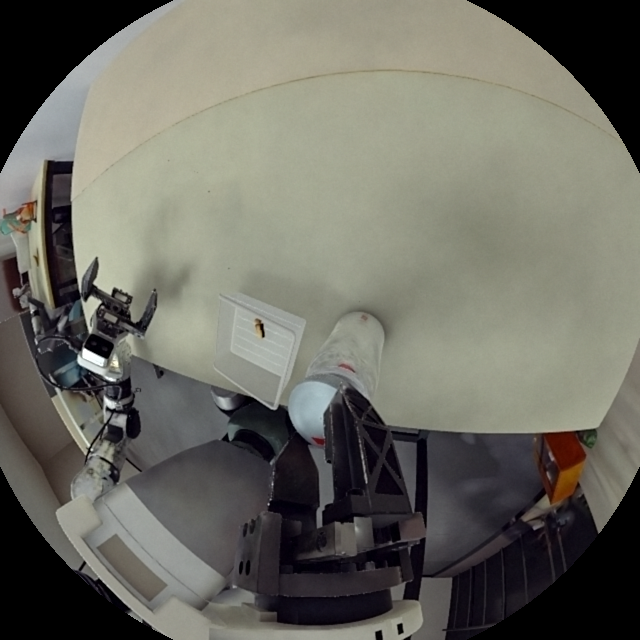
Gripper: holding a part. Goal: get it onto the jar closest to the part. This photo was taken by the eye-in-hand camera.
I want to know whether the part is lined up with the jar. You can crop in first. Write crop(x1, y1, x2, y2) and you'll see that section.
crop(250, 350, 400, 500)
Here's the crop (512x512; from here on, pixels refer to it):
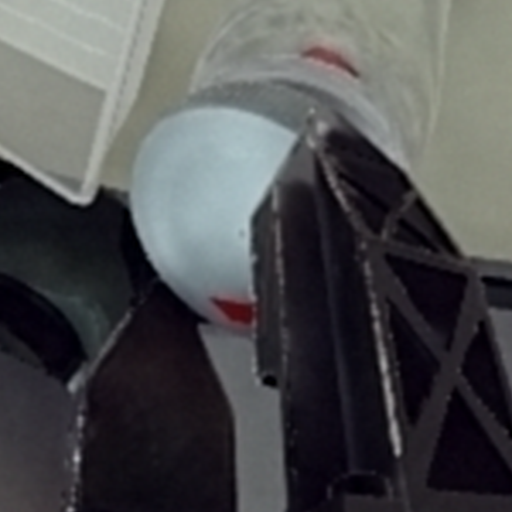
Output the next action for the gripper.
Tilt the part's rear end 15 degrees right and 5 degrees away from the camera, pivoting on its leading end. Move the part 2.2 mm toward the camera. Then push it straight on.
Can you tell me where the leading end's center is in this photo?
x=268, y=208
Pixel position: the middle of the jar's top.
x=283, y=176
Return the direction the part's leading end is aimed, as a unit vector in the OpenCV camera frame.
[0.50, -0.15, 0.85]
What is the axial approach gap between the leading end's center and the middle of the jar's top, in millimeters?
7.5
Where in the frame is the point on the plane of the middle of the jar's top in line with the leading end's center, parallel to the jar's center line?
x=279, y=183
